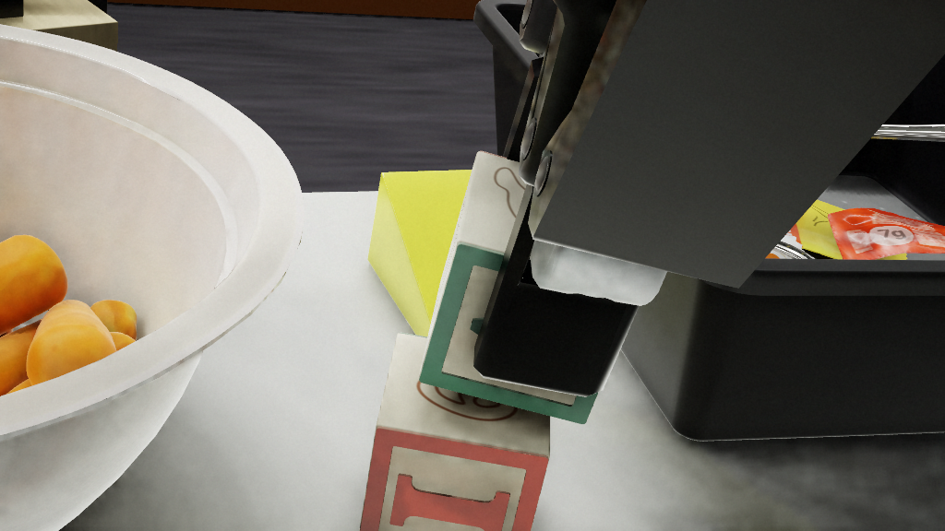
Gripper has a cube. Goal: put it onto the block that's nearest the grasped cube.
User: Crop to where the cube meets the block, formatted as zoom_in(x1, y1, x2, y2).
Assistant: zoom_in(230, 81, 680, 531)
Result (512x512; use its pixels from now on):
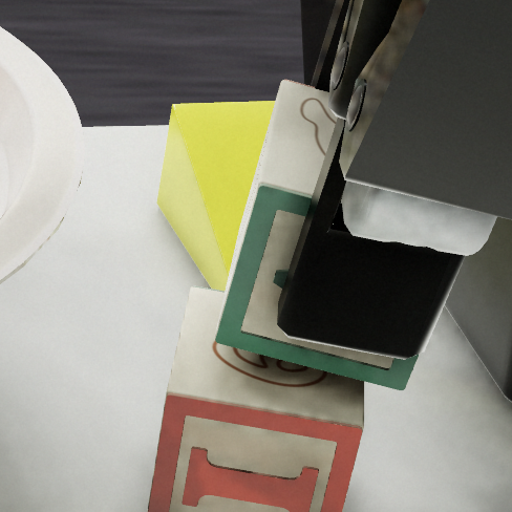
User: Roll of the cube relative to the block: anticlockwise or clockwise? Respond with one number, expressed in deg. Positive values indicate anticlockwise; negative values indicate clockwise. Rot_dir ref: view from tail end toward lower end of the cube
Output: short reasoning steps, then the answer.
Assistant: Across its lower end, its midline runs from (227, 281) to (407, 328)
Matched to the block, that would run from (226, 282) to (407, 327)
So it's rolled about 1° clockwise
Answer: -1
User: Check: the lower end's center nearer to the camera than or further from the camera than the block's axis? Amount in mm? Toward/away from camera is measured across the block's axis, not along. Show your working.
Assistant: Lower end at (317, 305), block at (272, 351)
Gap along the axis ≈ 6.1 mm
Pushed straight on, it lands at (310, 336)
Its miss has a component of 22.6 px further from the camera
Scale that way ≈ 3.56 px/mm
Offset = 22.6 / 3.56 = 6.3 mm
Answer: 6.3 mm further
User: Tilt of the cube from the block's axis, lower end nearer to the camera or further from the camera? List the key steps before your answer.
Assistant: If it were straight, the cube would be seen about 58° from end-on
It's seen about 52° from end-on
Its tail end leans 58 - 52 = 6° nearer to the camera, so its lower end points further from the camera
Answer: further
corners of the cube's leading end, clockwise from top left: (239, 226), (409, 271), (404, 393), (212, 343)
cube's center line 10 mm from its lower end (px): (333, 256)
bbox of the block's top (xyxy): [164, 283, 366, 429]
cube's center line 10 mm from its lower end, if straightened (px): (329, 251)
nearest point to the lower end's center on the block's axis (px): (278, 319)
